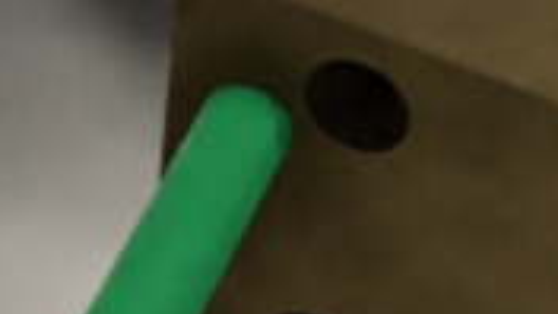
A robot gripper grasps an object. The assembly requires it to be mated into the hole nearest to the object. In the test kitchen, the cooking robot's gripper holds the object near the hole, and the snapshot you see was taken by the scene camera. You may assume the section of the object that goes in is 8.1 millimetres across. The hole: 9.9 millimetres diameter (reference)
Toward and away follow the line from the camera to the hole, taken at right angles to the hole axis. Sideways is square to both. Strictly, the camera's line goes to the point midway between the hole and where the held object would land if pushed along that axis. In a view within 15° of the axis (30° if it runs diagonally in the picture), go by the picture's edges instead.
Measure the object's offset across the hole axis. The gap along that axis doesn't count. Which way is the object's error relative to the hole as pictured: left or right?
Left
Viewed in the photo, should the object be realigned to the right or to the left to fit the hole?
Right
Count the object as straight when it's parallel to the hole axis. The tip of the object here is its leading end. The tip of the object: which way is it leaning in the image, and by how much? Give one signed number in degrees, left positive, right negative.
5°
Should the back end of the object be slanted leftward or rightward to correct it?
It should be slanted leftward.
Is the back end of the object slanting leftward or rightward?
It slants rightward.
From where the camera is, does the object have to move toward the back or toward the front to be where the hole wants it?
front
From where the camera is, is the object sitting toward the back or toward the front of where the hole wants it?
back
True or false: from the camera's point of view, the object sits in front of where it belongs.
False
